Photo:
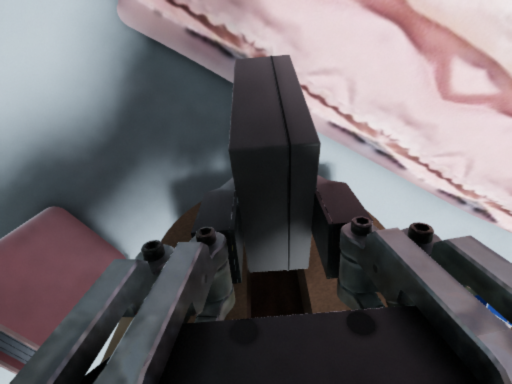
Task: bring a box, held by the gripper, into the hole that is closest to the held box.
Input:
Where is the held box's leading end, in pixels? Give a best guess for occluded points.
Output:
(272, 209)
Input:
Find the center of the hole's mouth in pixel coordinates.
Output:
(273, 252)
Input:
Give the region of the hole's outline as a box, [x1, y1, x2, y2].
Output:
[246, 201, 315, 329]
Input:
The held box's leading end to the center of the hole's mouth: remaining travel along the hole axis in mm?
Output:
11.1 mm
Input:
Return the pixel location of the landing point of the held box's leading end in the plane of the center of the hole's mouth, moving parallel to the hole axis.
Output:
(273, 223)
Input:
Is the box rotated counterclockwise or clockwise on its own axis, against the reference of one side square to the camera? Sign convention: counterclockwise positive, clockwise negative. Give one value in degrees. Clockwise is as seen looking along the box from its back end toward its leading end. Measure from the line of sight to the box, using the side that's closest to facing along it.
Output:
2
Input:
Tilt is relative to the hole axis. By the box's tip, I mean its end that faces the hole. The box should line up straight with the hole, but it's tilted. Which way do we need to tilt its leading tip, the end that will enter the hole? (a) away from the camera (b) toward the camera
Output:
b
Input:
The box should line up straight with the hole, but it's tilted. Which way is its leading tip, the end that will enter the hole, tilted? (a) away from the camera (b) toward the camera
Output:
a
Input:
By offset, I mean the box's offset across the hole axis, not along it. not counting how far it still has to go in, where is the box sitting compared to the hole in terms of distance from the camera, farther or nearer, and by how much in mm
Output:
farther, 22.2 mm
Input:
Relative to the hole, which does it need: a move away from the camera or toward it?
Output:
toward
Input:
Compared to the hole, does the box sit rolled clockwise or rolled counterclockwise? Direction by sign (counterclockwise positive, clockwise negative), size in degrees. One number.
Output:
0
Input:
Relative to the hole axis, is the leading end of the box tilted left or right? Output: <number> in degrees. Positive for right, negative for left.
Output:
0
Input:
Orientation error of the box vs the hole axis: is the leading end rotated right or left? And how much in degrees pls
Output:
0°
